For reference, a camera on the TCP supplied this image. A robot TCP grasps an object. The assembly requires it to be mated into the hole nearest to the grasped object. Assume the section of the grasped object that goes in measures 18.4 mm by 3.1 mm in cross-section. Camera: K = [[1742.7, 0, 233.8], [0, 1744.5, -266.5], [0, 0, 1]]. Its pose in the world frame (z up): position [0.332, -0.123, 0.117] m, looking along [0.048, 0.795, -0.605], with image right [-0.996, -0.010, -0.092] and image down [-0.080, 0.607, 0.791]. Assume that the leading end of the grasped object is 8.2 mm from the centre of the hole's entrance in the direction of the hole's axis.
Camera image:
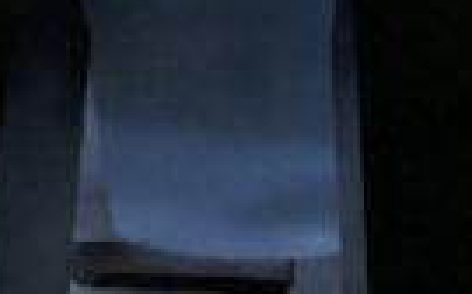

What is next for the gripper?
Swing the object's tail end 5° down in the image, pivoting on its leading end. Shift the object 4.7 mm left and 0.8 mm down in the image. Then push it straight in.
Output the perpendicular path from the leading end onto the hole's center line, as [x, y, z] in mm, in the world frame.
[4.6, 0.3, 1.2]
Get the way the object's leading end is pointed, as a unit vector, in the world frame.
[-0.01, 0.99, -0.16]
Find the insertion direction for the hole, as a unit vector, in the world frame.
[0.00, 0.97, -0.24]
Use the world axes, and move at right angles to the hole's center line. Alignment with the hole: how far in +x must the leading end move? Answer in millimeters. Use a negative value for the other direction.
4.6
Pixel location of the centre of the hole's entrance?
(181, 266)
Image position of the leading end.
(235, 243)
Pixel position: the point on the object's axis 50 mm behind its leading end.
(219, 48)
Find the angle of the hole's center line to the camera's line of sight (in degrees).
7°
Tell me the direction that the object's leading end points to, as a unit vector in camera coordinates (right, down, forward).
[0.02, 0.47, 0.88]
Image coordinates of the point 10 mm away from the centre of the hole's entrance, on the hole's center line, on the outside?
(176, 251)
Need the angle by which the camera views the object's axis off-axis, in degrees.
12°
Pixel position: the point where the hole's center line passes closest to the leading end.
(177, 254)
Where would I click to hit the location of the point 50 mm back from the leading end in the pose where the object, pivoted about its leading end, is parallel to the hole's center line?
(224, 125)
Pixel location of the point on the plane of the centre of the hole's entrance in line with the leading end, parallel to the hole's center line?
(236, 256)
